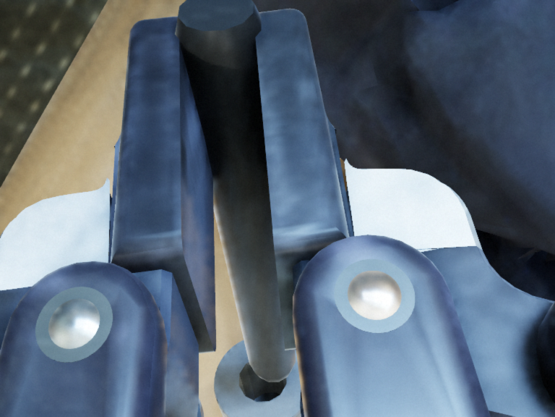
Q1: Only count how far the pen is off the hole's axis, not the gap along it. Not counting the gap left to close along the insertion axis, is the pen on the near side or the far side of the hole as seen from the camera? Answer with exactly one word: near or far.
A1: near

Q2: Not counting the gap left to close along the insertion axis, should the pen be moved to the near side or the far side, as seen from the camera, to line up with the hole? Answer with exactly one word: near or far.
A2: far

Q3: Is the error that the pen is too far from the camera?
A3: No

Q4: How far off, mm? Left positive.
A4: -3.3 mm
